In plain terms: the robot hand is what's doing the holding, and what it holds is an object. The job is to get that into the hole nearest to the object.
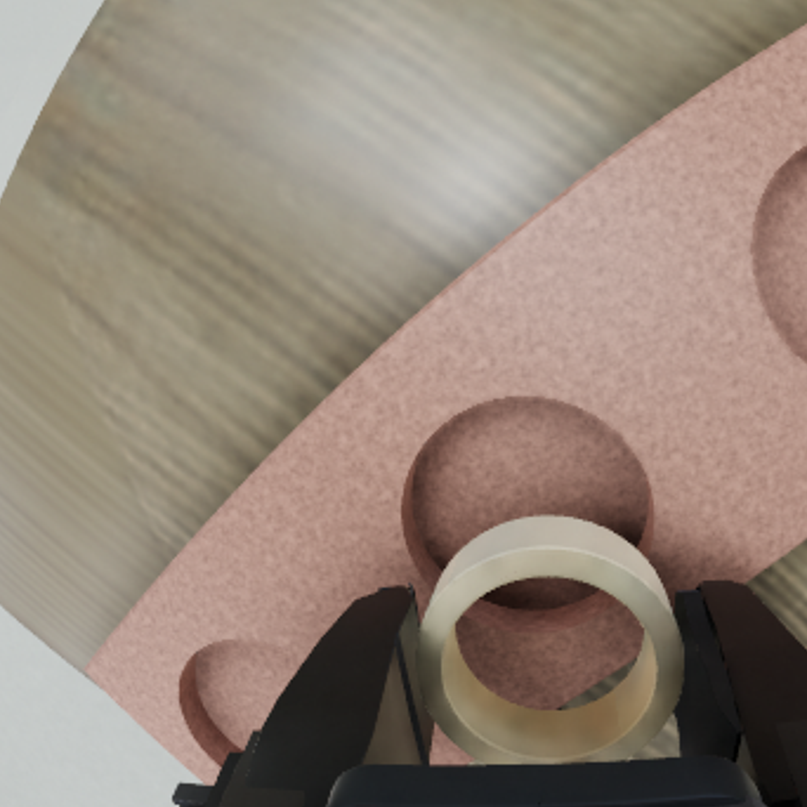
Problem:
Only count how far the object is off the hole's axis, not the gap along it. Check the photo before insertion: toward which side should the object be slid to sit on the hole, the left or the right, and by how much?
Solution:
The left, 5.1 mm
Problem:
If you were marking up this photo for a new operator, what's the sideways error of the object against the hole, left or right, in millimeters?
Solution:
Right, 5.1 mm
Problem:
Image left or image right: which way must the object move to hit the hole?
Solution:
Image left
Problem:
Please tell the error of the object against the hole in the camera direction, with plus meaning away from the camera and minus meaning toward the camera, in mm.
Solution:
+14.3 mm
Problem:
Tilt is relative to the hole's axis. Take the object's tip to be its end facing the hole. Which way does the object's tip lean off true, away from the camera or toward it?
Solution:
Away
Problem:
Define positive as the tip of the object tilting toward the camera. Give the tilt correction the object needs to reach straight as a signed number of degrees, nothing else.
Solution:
3
